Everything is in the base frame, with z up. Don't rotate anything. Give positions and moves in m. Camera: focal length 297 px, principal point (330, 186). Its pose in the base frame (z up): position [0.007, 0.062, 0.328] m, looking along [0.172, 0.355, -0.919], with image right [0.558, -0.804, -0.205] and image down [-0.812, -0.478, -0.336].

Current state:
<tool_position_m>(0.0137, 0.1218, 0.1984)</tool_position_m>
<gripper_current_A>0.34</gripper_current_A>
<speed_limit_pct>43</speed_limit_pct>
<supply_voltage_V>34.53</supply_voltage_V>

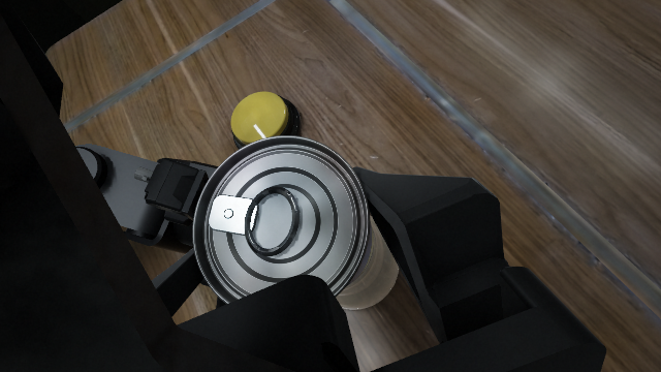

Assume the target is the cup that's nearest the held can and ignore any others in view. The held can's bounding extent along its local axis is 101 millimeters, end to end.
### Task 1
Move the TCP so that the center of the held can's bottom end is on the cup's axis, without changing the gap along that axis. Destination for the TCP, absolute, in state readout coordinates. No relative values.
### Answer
(0.0136, 0.1190, 0.1984)

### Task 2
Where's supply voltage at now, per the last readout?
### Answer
34.53 V
